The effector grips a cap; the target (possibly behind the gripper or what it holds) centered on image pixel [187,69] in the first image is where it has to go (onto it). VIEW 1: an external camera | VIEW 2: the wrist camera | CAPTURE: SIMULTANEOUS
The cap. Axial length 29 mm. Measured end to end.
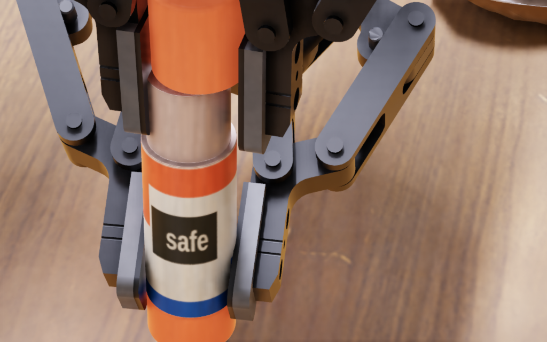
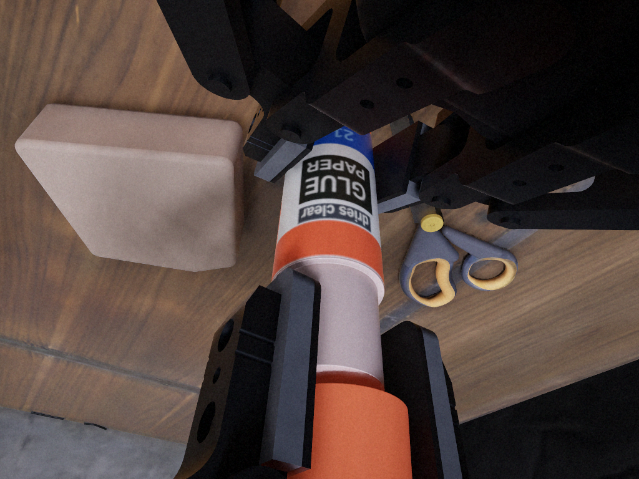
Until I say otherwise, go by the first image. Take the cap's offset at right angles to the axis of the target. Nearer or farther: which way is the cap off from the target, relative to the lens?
Nearer

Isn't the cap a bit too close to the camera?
Yes

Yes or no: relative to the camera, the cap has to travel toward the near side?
No

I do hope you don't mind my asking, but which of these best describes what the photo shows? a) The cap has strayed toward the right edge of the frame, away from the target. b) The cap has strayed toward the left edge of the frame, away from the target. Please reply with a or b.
a

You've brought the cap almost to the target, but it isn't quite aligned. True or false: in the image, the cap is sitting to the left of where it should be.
False

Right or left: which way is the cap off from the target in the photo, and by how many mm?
Right, 3.6 mm

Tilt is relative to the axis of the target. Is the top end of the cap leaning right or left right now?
Left

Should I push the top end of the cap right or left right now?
Right
